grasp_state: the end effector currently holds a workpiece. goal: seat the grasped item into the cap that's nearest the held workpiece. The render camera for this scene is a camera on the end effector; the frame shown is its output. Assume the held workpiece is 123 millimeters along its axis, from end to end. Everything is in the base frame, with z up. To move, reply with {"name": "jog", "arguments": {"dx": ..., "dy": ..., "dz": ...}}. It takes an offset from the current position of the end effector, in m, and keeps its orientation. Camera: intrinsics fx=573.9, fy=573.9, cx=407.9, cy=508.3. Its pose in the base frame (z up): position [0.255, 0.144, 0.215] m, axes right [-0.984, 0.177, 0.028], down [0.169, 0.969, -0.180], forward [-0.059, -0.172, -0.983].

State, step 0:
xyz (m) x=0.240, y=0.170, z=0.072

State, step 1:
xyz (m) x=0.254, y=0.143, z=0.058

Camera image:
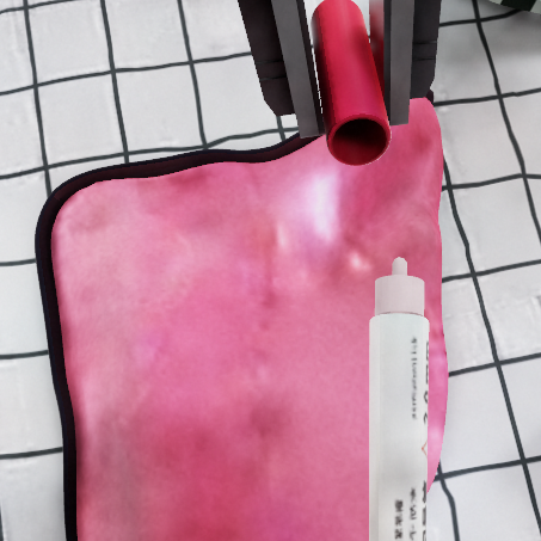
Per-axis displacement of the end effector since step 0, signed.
x=0.014, y=-0.027, z=-0.014

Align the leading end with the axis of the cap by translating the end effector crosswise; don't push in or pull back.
{"name": "jog", "arguments": {"dx": 0.005, "dy": 0.000, "dz": 0.005}}

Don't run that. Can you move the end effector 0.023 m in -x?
{"name": "jog", "arguments": {"dx": -0.023, "dy": 0.000, "dz": 0.000}}
